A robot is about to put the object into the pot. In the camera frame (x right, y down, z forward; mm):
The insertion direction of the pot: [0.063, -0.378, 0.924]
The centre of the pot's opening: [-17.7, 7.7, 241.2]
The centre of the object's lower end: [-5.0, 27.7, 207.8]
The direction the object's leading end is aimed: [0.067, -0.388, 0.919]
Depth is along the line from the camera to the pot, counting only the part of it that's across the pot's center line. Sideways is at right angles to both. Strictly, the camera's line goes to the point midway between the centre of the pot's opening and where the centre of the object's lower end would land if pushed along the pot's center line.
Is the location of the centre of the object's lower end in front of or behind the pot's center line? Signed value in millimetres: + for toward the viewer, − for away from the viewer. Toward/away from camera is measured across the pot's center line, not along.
-2.2
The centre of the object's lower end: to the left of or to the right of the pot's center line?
Right
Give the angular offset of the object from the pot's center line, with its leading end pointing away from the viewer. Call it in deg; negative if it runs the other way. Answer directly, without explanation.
-1
